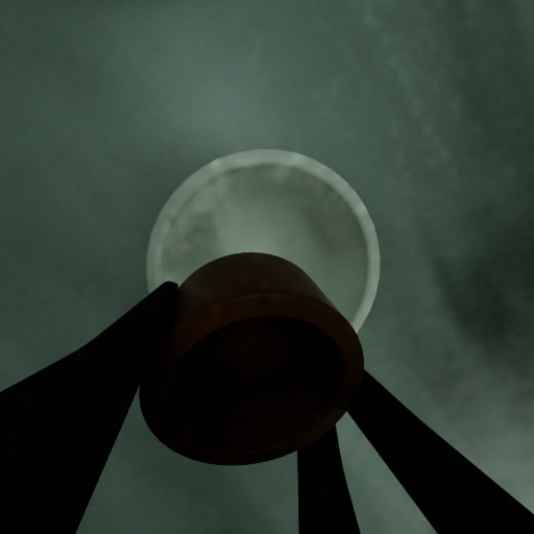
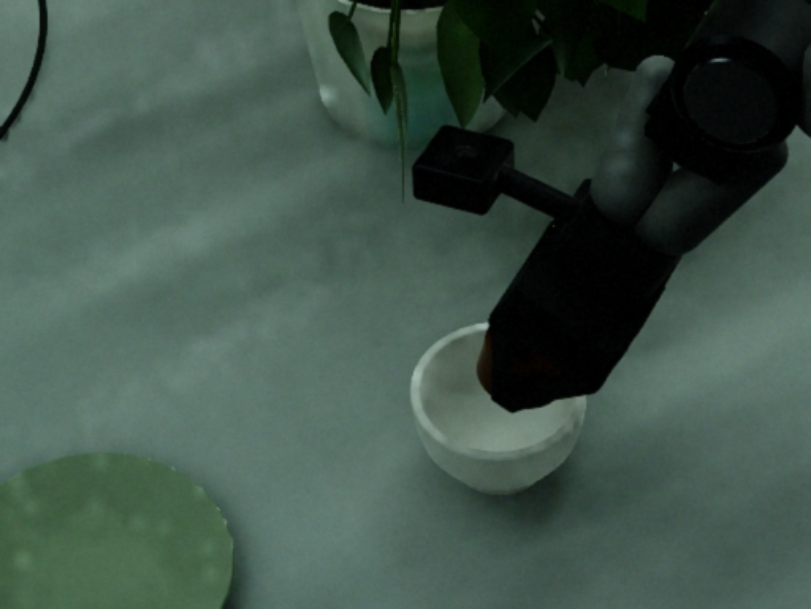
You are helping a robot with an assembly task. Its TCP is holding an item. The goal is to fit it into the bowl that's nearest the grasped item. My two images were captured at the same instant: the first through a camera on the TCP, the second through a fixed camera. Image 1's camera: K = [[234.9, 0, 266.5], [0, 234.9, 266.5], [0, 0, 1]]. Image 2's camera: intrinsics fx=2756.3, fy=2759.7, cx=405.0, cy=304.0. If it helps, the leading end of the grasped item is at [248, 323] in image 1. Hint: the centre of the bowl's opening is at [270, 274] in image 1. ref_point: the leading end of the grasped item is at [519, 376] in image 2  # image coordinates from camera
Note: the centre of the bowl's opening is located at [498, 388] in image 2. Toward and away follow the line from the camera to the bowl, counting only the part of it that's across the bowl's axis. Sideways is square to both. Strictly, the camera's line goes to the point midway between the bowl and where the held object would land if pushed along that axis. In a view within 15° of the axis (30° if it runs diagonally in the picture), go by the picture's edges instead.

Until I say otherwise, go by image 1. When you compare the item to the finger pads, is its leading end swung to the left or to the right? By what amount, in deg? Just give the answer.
right, 1°
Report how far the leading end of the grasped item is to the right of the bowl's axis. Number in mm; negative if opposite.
-14.0
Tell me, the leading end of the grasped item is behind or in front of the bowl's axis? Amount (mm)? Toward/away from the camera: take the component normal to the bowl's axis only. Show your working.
Image 1: leading end at [248, 323], bowl at [270, 274]
Image 2: leading end at [519, 376], bowl at [498, 388]
Let g be the gap along the axis, d the offset away from image 1's camera, and s the offset to the right in image 1
s ≈ -14.0 mm
In image 1 it looks 7.3 mm out along the axis: 0.24 g + 0.92 d + 0.3 s = 7.3
In image 2 it looks 6.0 mm out along the axis: 0.63 g + 0.3 d + 0.72 s = 6.0
Solving: g = 22.3 mm, d = 6.7 mm
Answer: behind, 6.7 mm
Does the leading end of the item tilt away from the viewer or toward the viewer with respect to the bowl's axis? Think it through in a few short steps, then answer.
Leading end at [248, 323]
20 mm back along its center line: [257, 372]
If it were straight, that would be at [253, 356]
The difference has a component of 17.3 px away from the viewer
At about 3.88 px/mm, that's 17.3 / 3.88 = 4.5 mm
Its back end leans asin(4.5 / 20) = 13° that way, so its leading end points toward the viewer
Answer: toward
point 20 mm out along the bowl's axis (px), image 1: [280, 286]
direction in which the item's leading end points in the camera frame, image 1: [-0.18, -0.36, 0.91]
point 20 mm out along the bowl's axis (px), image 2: [498, 365]
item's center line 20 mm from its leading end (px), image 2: [527, 352]
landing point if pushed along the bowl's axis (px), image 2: [519, 402]
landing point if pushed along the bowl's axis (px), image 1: [245, 302]
